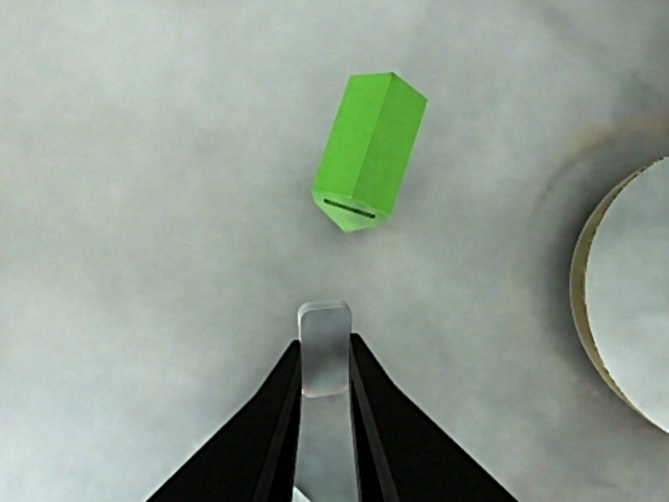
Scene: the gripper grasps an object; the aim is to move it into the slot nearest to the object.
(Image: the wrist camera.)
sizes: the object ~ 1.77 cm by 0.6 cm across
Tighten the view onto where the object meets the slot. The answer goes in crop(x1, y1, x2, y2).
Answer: crop(90, 130, 440, 480)
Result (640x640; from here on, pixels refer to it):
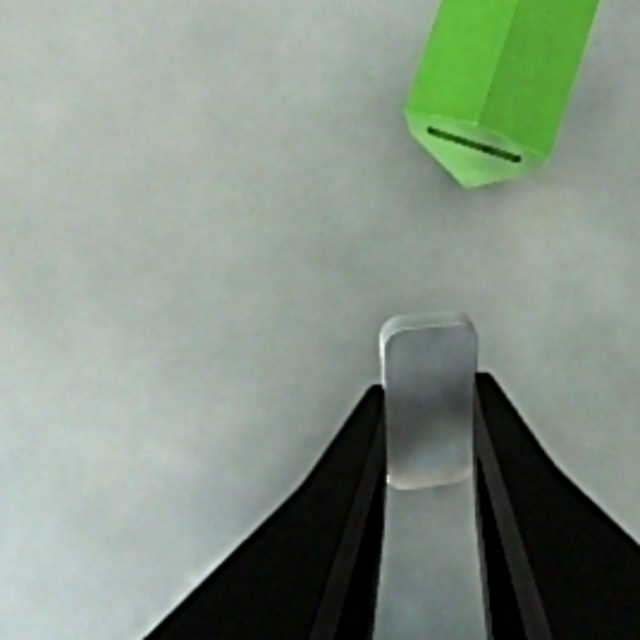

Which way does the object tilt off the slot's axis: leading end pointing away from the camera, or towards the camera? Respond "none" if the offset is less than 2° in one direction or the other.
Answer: towards

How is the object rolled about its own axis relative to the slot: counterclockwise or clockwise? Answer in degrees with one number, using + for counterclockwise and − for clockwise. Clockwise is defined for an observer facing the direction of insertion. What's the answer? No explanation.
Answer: -16

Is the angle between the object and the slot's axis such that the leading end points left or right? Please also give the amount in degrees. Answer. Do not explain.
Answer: left, 17°

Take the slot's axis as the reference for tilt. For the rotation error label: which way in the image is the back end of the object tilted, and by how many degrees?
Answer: Right, 17°
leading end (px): [428, 318]
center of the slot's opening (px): [473, 145]
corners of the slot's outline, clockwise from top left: [426, 125], [522, 157], [518, 163], [427, 134]
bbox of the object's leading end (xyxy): [384, 308, 473, 329]
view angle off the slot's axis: 78°
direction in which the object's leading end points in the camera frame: [0.01, -0.95, -0.32]

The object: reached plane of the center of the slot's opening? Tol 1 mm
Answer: no
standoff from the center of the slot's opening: 33 mm
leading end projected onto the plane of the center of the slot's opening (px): [485, 148]
